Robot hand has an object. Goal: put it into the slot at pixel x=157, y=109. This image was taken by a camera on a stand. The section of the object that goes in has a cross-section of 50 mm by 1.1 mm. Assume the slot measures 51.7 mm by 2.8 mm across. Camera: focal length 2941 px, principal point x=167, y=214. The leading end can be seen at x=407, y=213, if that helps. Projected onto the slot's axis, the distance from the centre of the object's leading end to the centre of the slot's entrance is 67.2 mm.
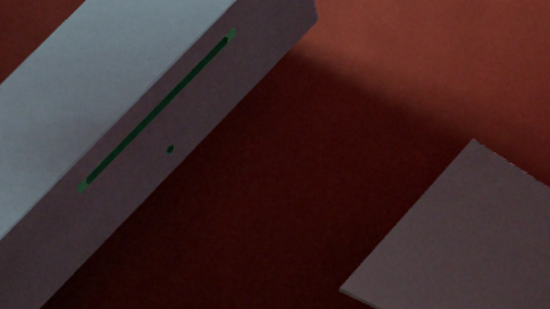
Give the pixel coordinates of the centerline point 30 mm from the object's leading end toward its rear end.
x=513, y=273
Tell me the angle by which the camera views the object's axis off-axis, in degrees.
64°
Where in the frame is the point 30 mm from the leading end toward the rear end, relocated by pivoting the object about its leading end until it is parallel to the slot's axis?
x=513, y=274
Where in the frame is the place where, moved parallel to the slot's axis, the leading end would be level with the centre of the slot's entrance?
x=186, y=88
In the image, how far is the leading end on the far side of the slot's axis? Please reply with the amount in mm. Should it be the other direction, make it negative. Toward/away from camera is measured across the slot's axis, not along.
6
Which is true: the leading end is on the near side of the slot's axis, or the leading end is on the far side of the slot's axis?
far side
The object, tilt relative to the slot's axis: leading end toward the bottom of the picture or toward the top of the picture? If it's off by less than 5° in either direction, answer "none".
none
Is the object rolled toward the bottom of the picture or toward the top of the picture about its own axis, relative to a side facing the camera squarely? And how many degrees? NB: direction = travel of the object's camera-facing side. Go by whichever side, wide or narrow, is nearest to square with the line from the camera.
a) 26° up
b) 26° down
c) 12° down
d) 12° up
a
